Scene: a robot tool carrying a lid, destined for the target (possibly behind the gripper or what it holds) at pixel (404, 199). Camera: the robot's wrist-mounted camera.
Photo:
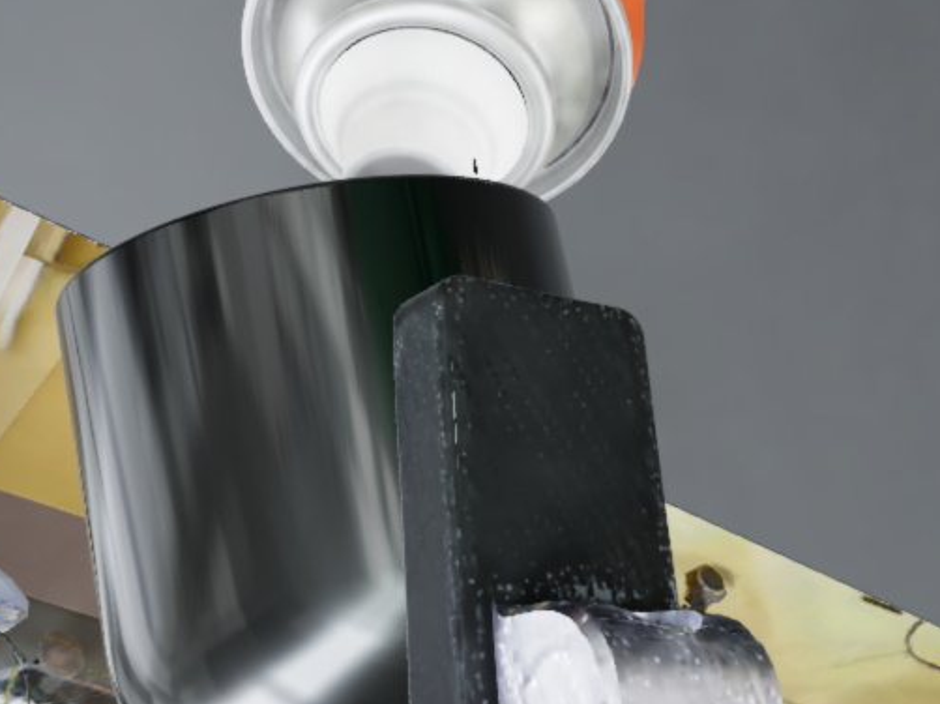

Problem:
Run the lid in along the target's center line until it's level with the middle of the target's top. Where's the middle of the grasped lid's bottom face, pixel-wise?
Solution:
(340, 189)
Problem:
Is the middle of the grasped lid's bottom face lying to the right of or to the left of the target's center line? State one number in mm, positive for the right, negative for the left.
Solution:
-7.3
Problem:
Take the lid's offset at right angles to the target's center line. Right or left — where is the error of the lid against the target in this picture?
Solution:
Left
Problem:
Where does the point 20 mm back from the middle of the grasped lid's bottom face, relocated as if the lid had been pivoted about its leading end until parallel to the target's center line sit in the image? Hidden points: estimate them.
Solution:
(271, 429)
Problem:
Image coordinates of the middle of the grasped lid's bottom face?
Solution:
(313, 281)
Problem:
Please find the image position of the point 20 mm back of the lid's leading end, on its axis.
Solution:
(349, 465)
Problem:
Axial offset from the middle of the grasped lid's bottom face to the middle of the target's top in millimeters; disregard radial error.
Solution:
15.1 mm
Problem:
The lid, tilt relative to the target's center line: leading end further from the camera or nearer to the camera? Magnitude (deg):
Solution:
nearer, 23.9°
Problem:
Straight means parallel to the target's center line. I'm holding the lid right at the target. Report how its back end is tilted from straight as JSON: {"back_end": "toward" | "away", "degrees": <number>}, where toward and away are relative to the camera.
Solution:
{"back_end": "away", "degrees": 23.9}
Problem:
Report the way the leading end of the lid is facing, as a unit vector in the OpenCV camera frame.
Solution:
[-0.21, -0.95, 0.24]
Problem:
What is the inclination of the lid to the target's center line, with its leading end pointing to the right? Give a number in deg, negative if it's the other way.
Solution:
-24.8
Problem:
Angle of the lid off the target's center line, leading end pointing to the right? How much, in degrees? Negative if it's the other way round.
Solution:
-24.8
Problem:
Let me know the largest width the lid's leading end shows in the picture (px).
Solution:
509 px
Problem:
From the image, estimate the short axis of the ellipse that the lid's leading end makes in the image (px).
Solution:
163 px
